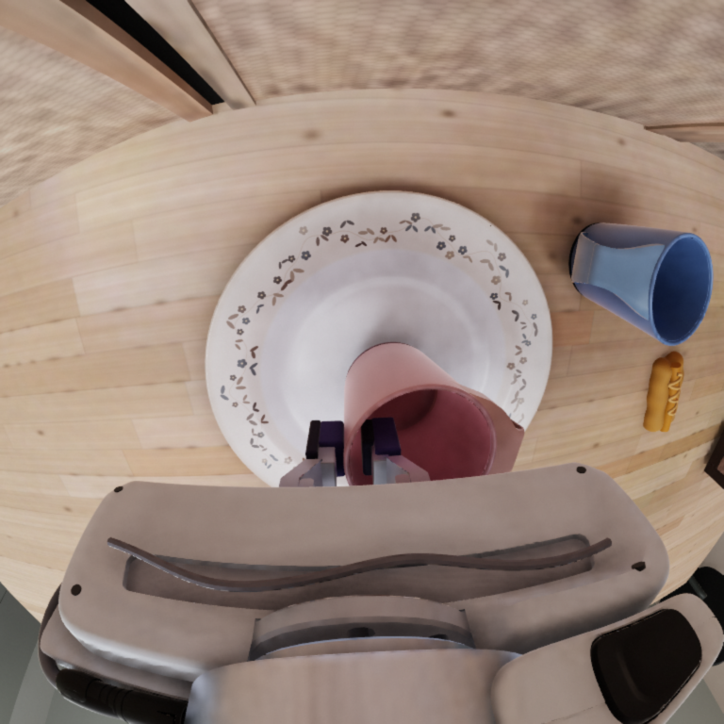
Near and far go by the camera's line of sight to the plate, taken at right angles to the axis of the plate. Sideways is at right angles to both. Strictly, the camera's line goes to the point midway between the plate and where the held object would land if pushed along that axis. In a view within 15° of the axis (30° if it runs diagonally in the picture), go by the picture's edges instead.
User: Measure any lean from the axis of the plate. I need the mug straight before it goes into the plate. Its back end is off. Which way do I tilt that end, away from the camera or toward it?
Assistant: Away from the camera.
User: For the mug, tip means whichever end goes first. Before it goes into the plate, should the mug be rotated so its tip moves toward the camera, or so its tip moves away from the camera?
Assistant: It should be rotated so its tip moves toward the camera.
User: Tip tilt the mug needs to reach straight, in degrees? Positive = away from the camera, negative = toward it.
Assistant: -8°
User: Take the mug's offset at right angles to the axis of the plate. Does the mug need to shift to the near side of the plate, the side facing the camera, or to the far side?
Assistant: far
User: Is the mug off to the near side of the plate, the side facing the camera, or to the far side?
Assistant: near
